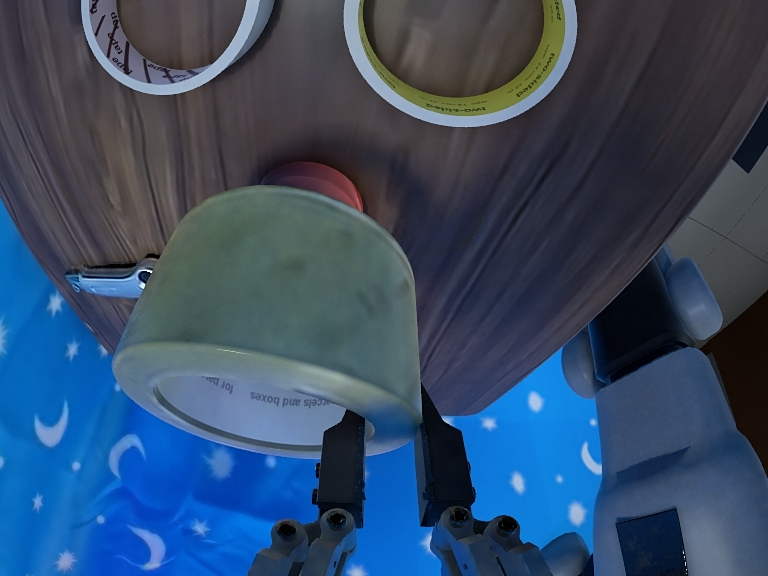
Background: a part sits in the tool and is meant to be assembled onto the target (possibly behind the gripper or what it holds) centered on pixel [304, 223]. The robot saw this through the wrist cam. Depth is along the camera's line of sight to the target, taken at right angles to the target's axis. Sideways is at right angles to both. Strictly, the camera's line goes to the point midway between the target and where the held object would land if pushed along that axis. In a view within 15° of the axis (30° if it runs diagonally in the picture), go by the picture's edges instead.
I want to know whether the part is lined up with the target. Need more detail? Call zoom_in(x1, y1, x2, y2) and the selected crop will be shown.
zoom_in(40, 0, 510, 470)
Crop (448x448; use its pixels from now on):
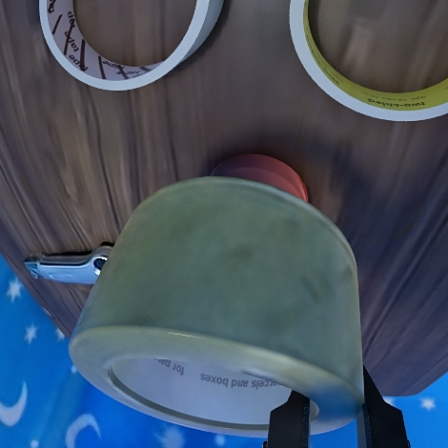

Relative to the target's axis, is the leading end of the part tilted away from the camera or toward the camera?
away

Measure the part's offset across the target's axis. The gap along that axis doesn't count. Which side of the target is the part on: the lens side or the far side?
the lens side

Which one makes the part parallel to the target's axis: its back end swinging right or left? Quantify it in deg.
0°

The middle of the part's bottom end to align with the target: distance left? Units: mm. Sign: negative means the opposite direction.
0.3
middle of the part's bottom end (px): (236, 275)
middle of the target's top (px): (251, 212)
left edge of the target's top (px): (200, 199)
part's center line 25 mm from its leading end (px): (226, 319)
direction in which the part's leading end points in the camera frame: [0.01, -0.77, 0.64]
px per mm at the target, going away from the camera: 1.2

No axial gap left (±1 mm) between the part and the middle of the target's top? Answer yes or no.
no
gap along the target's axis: 58.8 mm
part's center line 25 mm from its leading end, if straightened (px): (226, 320)
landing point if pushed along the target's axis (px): (256, 198)
